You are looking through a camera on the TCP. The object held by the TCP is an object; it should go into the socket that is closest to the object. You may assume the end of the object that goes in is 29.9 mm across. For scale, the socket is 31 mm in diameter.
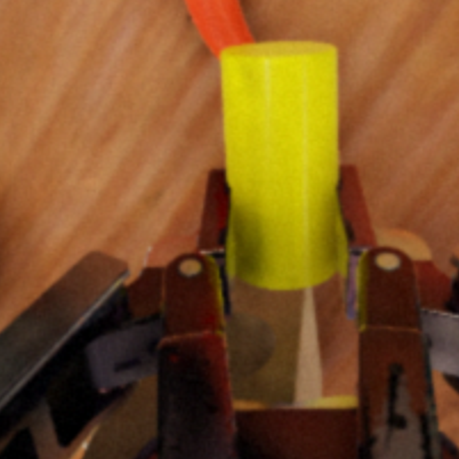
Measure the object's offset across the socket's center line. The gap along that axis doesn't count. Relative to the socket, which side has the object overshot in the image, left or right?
Right
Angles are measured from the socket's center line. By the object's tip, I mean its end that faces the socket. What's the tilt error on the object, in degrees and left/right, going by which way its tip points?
5.0° left
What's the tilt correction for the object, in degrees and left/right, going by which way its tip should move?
5.0° right
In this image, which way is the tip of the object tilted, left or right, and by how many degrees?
Left, 5.0 degrees
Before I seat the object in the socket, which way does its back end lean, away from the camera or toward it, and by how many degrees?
Away from the camera, by 3.1 degrees.
